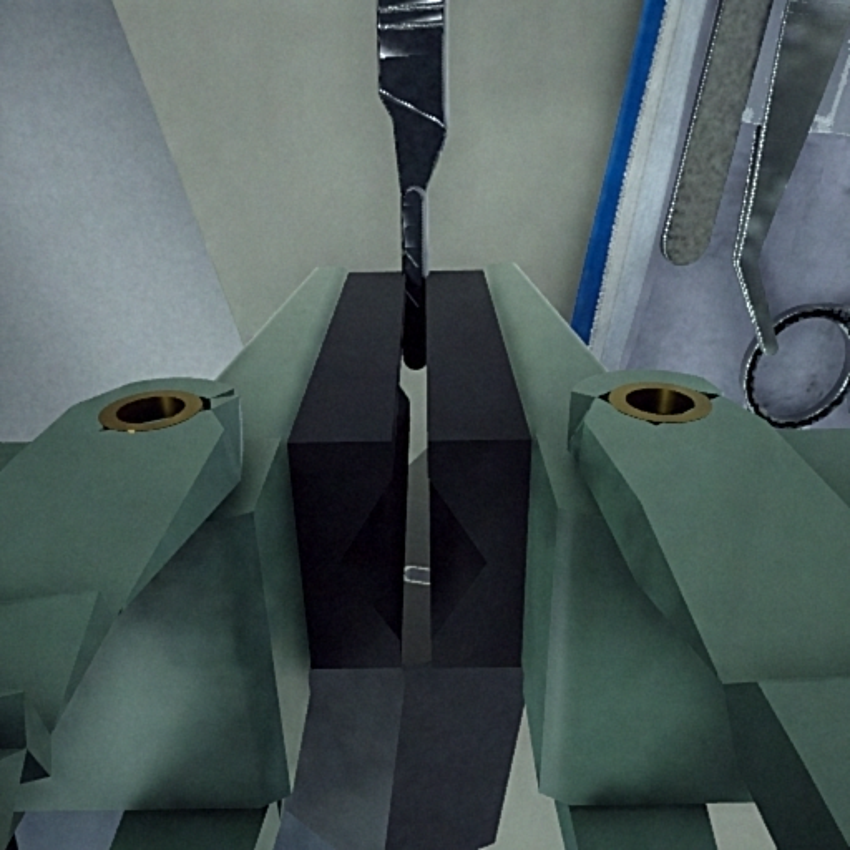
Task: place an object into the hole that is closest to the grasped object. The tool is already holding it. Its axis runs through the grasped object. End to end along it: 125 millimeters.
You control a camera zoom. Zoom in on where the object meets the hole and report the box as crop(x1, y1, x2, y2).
crop(110, 120, 630, 640)
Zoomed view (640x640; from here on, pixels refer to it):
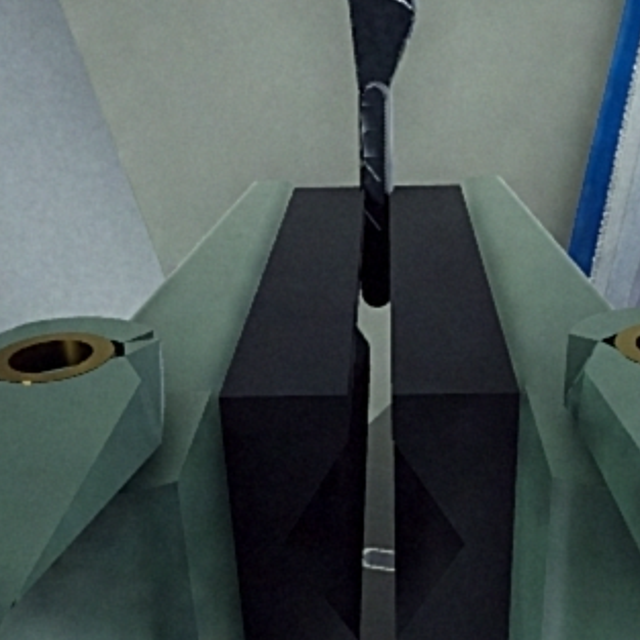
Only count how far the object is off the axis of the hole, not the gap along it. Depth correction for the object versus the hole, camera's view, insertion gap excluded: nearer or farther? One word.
farther
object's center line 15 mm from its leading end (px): (375, 163)
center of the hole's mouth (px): (385, 559)
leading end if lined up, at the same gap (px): (418, 302)
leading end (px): (377, 307)
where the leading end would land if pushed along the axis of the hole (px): (349, 569)
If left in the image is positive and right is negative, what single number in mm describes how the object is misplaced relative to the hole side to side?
+4.2 mm
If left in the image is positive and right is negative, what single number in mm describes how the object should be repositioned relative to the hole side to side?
-4.2 mm
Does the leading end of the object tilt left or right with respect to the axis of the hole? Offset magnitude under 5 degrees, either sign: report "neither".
right
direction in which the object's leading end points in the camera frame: [0.01, 0.98, 0.18]
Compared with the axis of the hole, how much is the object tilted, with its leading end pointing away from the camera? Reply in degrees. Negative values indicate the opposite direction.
-14.7
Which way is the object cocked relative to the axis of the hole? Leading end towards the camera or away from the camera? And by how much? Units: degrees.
14.7 degrees towards
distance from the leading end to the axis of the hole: 5.1 mm
